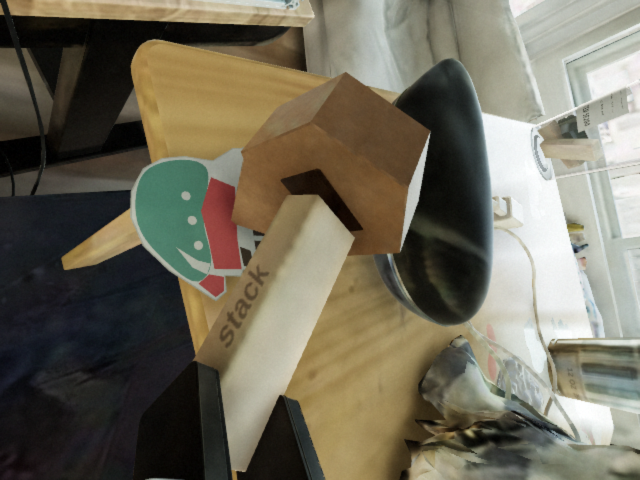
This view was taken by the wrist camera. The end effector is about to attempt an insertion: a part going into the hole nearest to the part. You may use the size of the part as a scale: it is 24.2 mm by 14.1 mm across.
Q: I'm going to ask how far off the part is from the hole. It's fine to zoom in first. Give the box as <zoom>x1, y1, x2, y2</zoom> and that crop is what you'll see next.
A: <zoom>130, 30, 490, 390</zoom>
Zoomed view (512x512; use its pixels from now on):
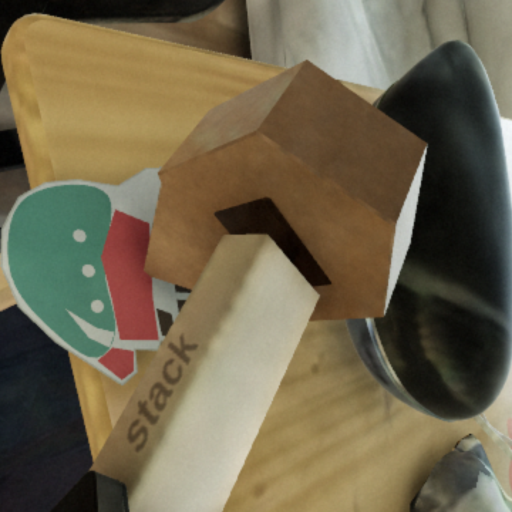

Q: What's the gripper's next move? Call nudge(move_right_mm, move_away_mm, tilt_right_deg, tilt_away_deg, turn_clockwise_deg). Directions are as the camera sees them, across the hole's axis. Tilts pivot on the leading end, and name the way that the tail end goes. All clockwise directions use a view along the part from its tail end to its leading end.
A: nudge(-1.9, 1.0, -2, -10, -6)
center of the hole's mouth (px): (273, 248)
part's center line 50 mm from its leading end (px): (169, 469)
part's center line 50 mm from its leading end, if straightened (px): (165, 463)
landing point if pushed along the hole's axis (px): (281, 250)
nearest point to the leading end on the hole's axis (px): (265, 263)
